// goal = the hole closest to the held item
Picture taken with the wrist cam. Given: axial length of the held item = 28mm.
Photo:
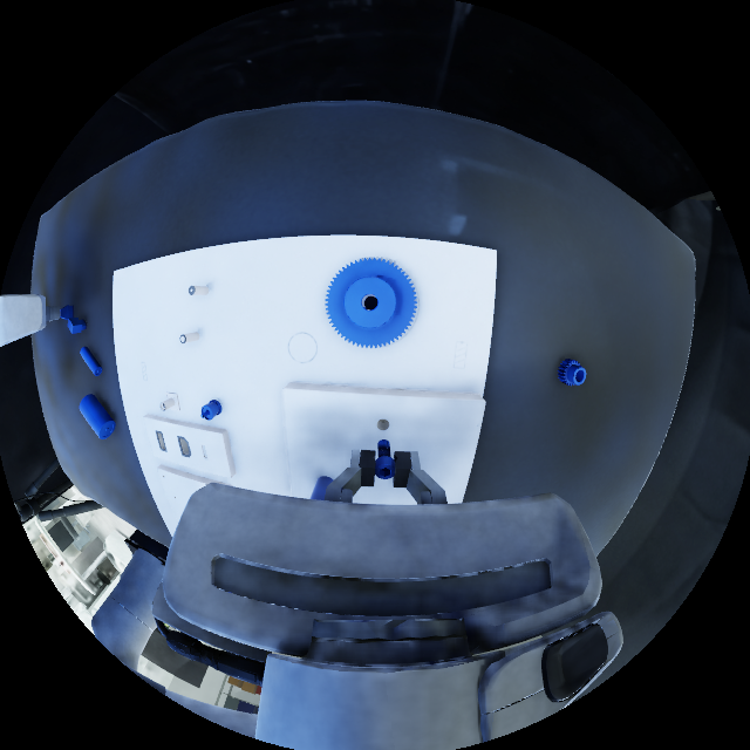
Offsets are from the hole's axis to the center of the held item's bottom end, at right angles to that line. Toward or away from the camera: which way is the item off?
Away from the camera
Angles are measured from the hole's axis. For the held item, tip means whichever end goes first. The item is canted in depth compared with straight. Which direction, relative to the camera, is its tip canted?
Toward the camera
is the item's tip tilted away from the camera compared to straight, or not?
no
